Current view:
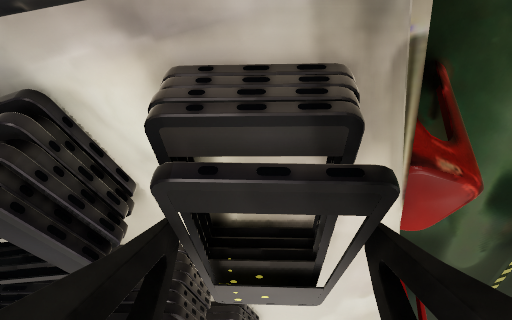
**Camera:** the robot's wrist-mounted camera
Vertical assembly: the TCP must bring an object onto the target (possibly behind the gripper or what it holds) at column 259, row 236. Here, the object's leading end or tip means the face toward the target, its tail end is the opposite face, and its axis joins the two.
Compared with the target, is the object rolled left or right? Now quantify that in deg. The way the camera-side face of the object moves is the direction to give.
Right, 1°
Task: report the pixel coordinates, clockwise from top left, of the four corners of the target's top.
(135, 114), (372, 112), (315, 290), (211, 288)
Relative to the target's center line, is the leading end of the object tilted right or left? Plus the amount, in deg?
0°
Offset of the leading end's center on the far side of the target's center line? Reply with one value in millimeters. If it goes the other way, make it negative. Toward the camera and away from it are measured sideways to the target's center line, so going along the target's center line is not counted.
4.5
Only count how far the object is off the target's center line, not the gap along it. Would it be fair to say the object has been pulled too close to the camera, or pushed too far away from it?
pushed
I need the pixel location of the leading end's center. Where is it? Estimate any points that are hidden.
(269, 256)
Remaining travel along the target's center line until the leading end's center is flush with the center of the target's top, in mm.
9.1 mm
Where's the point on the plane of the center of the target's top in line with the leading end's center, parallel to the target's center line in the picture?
(269, 240)
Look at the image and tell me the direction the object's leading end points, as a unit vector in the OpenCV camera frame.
[0.03, -0.80, 0.60]
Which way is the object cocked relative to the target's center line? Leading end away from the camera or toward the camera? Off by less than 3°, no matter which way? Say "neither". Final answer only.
Toward
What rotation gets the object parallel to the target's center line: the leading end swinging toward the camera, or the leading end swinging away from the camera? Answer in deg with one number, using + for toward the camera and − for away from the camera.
-5
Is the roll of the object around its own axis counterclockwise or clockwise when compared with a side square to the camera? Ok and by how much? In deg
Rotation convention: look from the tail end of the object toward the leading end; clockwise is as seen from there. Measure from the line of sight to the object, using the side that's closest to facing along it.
Clockwise, 1°
